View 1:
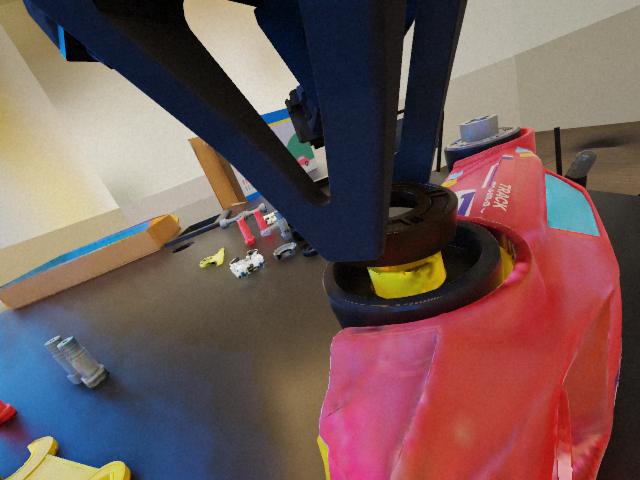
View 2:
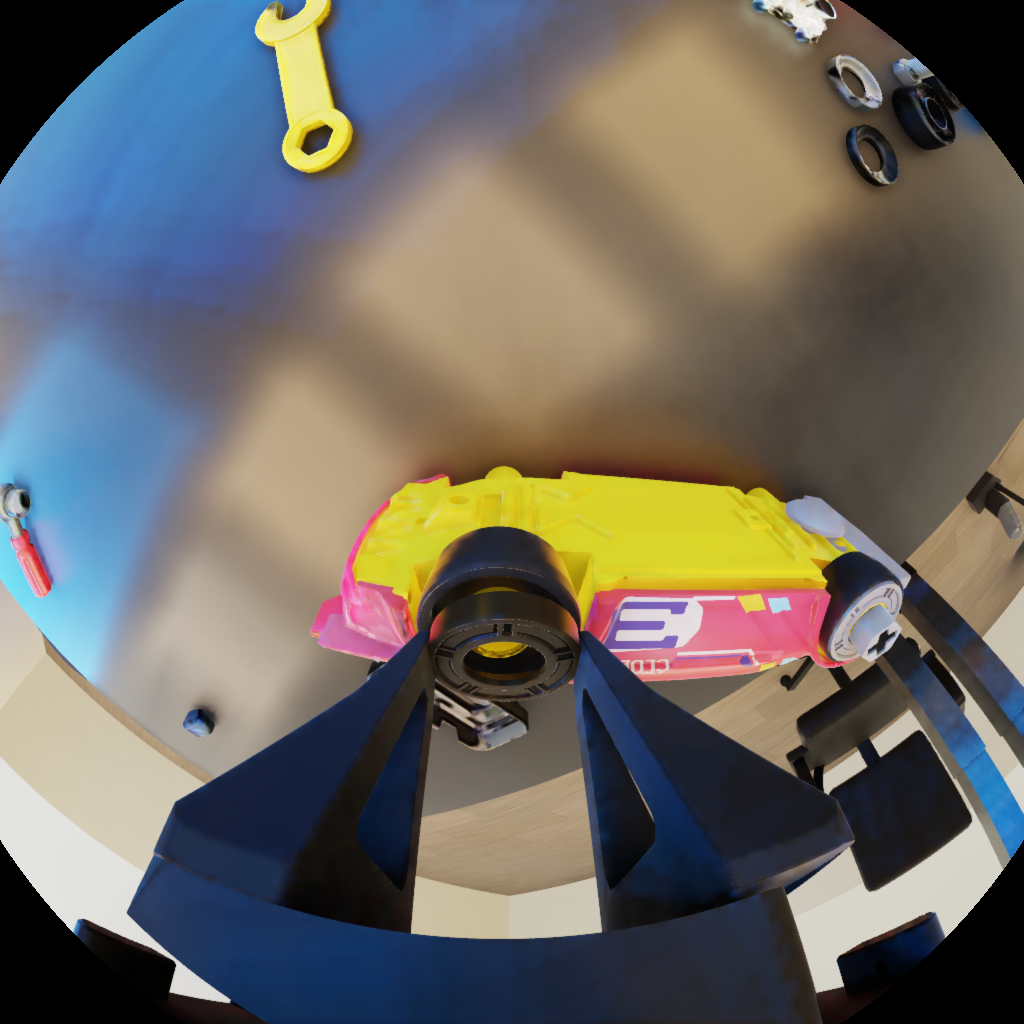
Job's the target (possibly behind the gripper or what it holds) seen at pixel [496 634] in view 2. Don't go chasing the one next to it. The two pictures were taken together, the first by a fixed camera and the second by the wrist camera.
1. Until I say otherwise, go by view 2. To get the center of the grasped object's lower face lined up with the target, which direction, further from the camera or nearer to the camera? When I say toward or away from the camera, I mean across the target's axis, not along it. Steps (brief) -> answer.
View 2: leading end at [504, 639], target at [496, 634]
View 1: leading end at [381, 230], target at [401, 254]
Let g be the gap along the axis, d the offset away from view 2's camera, and s the offset to the right in view 2
s ≈ 2.1 mm
In view 2 it looks 1.1 mm out along the axis: 0.69 g + 0.72 d - 0.01 s = 1.1
In view 1 it looks 7.9 mm out along the axis: 0.88 g - 0.2 d + 0.42 s = 7.9
Solving: g = 6.8 mm, d = -5.0 mm
Answer: Further
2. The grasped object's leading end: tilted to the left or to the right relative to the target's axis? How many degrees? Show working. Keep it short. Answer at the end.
Leading end at [504, 639]
10 mm back along its center line: [504, 671]
If it were straight, that would be at [503, 667]
The difference has a component of 0.9 px to the right
At about 4.1 px/mm, that's 0.9 / 4.1 = 0.2 mm
Its back end leans asin(0.2 / 10) = 1° that way, so its leading end points to the left
Answer: 1° left
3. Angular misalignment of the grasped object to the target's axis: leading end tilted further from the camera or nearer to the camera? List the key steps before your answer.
Leading end at [504, 639]
10 mm back along its center line: [504, 671]
If it were straight, that would be at [503, 667]
The difference has a component of 4.6 px further from the camera
At about 2.66 px/mm, that's 4.6 / 2.66 = 1.7 mm
Its back end leans asin(1.7 / 10) = 10° that way, so its leading end points nearer to the camera
Answer: Nearer
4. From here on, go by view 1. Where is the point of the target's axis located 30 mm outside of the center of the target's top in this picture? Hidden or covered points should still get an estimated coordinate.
[371, 147]
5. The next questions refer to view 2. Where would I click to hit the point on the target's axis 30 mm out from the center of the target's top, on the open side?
[493, 722]
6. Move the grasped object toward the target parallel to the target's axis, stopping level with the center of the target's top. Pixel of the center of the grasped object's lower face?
[504, 622]
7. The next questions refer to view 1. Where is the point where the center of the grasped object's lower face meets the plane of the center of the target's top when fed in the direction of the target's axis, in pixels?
[387, 251]
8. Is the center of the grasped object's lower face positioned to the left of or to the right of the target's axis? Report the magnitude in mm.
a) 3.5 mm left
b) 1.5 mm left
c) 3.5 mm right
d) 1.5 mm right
a
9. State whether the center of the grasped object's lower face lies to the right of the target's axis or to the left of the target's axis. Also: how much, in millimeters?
3.5 mm left
